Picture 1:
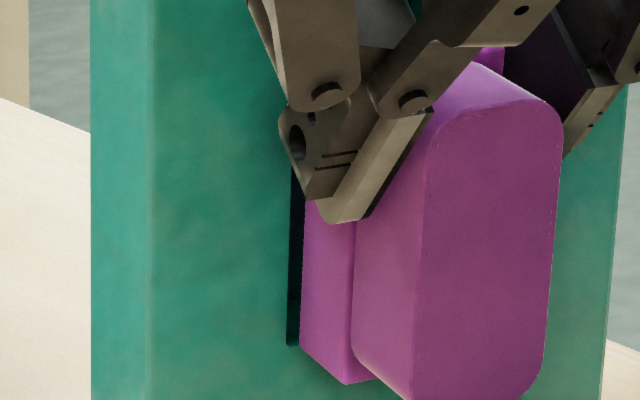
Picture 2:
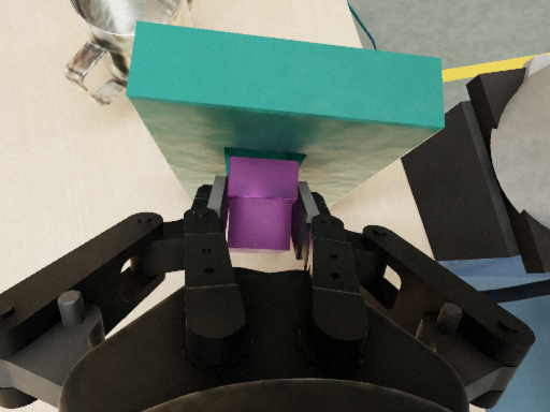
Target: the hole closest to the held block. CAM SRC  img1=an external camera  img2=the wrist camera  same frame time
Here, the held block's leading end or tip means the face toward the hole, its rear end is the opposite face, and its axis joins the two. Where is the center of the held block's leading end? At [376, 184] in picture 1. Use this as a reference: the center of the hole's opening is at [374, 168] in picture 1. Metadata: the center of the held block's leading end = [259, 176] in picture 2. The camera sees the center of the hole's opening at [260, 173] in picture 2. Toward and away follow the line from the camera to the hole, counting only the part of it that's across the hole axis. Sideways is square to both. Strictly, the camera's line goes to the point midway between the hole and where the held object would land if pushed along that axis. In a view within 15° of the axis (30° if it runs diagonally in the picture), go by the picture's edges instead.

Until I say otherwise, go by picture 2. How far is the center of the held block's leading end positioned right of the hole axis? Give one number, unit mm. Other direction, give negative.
0
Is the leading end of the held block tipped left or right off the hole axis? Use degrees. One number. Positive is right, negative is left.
-1
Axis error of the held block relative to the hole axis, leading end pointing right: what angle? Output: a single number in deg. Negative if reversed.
-1
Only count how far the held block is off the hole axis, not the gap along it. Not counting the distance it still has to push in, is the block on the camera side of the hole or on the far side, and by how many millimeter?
On the far side, 3 mm.
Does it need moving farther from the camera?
No.
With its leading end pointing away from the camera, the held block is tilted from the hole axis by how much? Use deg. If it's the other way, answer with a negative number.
-1
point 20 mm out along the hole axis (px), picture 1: [427, 204]
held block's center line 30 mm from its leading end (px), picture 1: [459, 243]
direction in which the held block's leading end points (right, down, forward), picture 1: [-0.48, -0.36, 0.80]
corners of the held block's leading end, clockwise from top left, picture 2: [229, 155], [299, 160], [280, 190], [231, 187]
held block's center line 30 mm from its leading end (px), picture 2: [256, 233]
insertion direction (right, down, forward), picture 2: [0.05, -0.98, 0.20]
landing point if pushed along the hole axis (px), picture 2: [259, 174]
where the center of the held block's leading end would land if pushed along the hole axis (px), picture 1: [373, 182]
